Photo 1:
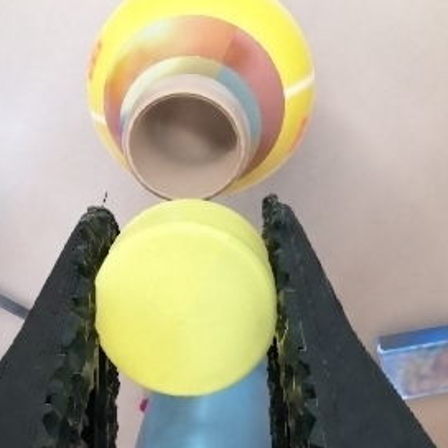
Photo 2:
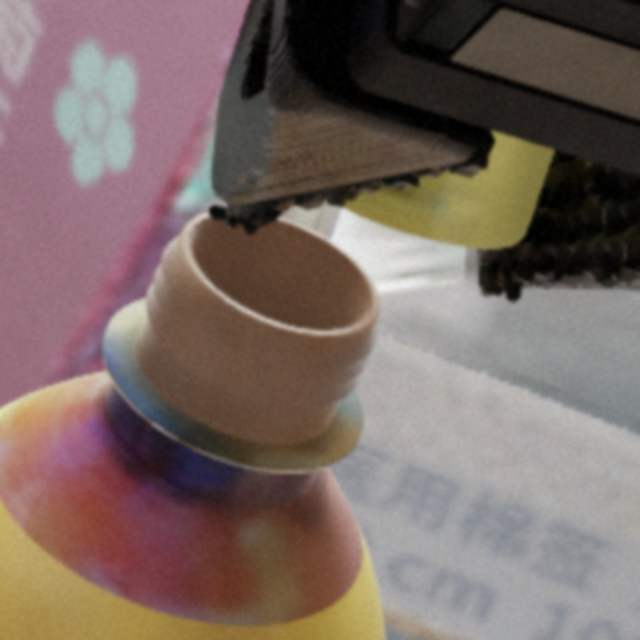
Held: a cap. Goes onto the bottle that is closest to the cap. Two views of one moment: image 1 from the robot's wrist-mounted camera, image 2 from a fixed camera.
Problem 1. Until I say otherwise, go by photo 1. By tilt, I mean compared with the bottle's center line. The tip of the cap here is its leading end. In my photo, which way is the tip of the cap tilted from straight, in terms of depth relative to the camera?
Away from the camera

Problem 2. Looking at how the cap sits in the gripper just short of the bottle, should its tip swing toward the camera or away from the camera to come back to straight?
Its tip should swing 12° toward the camera.

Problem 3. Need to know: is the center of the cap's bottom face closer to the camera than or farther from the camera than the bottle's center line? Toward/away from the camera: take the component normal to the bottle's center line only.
Farther
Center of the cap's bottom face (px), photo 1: (189, 281)
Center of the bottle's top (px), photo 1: (184, 148)
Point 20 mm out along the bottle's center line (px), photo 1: (174, 184)
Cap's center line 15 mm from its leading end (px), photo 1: (183, 312)
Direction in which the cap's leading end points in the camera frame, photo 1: [0.11, -0.32, 0.94]
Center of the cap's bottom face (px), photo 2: (393, 188)
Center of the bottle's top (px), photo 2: (280, 272)
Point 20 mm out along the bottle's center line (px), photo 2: (341, 132)
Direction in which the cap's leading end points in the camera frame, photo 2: [-0.32, 0.89, 0.32]
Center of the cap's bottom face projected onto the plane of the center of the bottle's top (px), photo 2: (316, 361)
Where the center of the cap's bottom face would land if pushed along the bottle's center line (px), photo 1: (198, 222)
